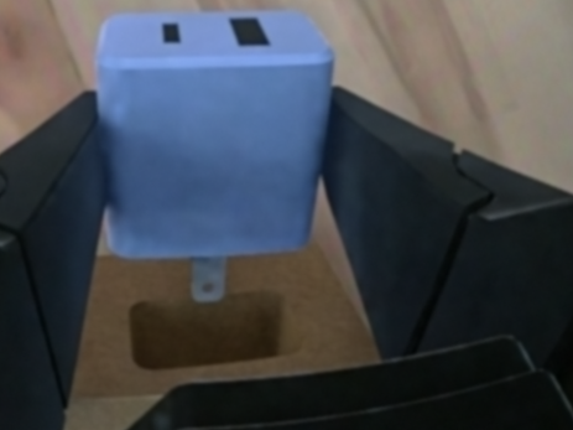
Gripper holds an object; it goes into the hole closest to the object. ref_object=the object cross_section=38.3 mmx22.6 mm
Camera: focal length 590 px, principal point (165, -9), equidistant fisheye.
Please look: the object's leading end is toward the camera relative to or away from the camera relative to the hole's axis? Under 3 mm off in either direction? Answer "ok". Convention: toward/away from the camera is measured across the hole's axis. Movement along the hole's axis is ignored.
toward

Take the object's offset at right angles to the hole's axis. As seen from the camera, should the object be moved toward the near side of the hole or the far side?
far

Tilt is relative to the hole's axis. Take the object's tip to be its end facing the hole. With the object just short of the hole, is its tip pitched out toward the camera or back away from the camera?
Back away from the camera

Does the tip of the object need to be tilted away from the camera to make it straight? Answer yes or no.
no

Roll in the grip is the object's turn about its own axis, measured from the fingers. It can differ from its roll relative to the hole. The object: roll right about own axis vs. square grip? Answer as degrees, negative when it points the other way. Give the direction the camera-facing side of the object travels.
1

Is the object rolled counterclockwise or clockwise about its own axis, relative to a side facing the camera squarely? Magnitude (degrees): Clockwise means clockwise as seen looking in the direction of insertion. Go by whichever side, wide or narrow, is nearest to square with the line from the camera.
counterclockwise, 6°

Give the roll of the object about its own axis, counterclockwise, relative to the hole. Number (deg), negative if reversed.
-4

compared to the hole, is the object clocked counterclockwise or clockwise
clockwise

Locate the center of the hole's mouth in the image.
(214, 328)

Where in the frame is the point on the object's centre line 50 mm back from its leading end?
(212, 66)

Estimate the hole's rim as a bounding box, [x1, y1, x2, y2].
[126, 287, 309, 371]

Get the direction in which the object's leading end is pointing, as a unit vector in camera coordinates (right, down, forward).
[0.01, 0.95, 0.30]

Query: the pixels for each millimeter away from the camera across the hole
2.8

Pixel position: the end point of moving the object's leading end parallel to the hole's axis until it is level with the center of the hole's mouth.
(201, 344)
